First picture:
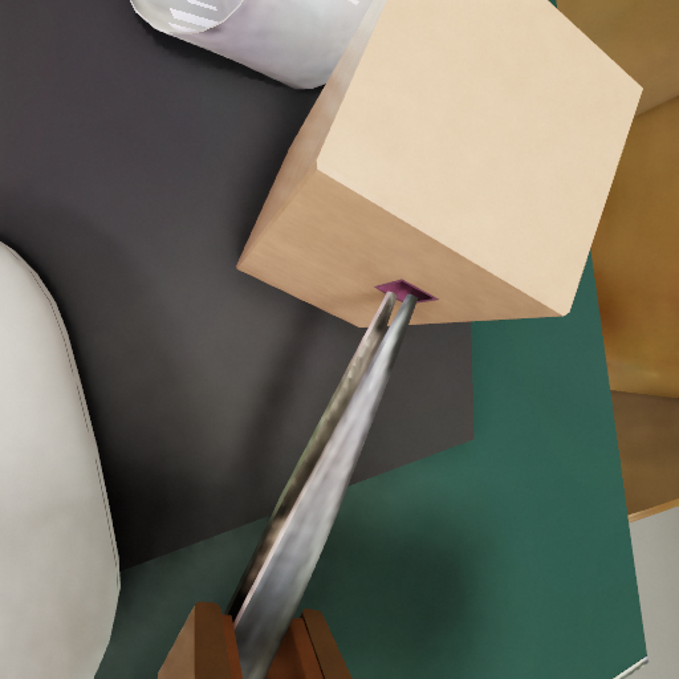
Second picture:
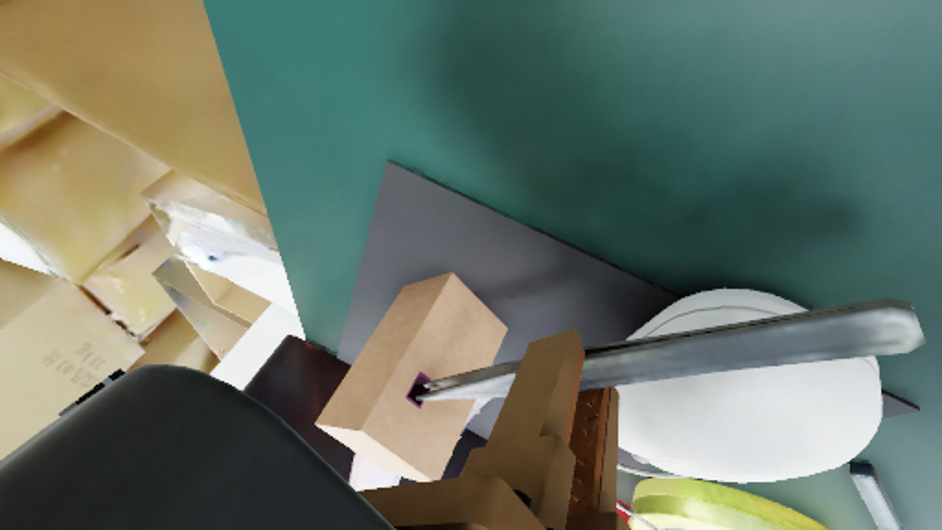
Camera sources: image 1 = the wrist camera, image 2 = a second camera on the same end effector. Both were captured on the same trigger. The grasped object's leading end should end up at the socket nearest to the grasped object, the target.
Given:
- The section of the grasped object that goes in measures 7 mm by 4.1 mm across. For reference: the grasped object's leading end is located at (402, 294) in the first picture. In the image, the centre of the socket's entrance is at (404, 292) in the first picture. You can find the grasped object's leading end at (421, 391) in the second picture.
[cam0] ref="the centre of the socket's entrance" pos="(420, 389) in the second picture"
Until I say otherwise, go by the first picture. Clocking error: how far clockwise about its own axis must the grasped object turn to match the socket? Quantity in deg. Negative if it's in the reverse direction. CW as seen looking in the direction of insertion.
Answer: -11

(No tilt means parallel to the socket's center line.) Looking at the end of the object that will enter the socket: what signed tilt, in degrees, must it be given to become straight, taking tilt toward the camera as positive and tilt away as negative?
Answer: -6°

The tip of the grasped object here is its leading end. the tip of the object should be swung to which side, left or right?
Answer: left

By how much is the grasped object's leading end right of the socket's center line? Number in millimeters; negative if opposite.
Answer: -0.2
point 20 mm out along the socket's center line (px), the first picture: (362, 400)
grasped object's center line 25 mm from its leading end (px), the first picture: (343, 427)
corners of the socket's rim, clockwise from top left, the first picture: (377, 287), (402, 281), (434, 298), (406, 302)
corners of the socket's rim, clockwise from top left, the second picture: (420, 373), (431, 383), (419, 406), (407, 396)
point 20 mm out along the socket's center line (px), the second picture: (455, 390)
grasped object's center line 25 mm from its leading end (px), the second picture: (469, 384)
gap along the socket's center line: 0.5 mm
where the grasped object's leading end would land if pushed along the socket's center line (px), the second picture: (420, 391)
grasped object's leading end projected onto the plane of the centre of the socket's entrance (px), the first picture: (403, 291)

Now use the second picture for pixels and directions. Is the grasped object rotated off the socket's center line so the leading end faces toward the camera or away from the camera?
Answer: toward

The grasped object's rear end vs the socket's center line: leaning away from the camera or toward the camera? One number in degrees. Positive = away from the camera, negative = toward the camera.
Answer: 4
